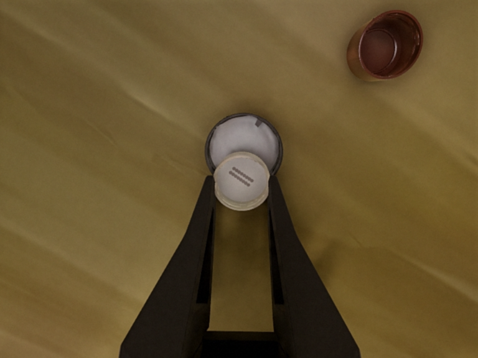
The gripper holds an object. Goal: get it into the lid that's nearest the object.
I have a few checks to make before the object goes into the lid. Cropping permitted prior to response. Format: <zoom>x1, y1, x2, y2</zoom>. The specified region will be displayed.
<zoom>120, 100, 350, 330</zoom>
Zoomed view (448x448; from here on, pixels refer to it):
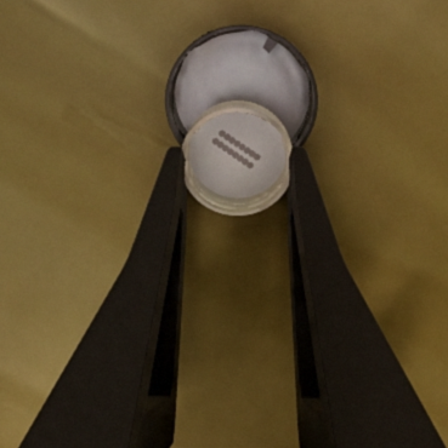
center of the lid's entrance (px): (241, 104)
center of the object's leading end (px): (237, 151)
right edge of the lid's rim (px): (314, 104)
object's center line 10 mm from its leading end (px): (237, 162)
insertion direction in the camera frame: [0.04, -0.30, 0.95]
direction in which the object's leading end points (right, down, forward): [0.03, -0.30, 0.95]
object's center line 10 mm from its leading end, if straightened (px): (236, 162)
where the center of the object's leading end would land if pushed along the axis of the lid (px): (237, 149)
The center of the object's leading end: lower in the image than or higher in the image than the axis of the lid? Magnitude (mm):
lower, 13.3 mm
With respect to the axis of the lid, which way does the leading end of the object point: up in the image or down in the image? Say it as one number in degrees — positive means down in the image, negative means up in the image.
0.0
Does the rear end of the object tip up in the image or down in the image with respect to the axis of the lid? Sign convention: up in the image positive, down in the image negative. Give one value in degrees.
0.0
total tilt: 0.3 degrees
